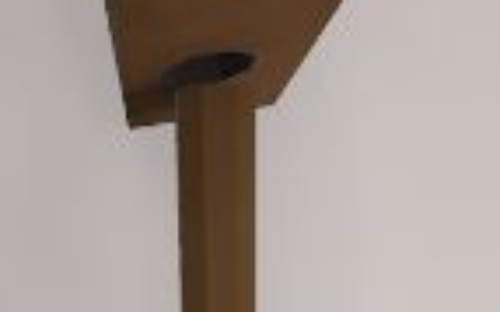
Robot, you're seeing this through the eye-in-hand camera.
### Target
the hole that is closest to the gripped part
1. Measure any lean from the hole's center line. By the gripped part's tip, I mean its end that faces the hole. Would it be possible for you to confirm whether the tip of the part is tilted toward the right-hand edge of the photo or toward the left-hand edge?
It is tilted toward the right-hand edge.
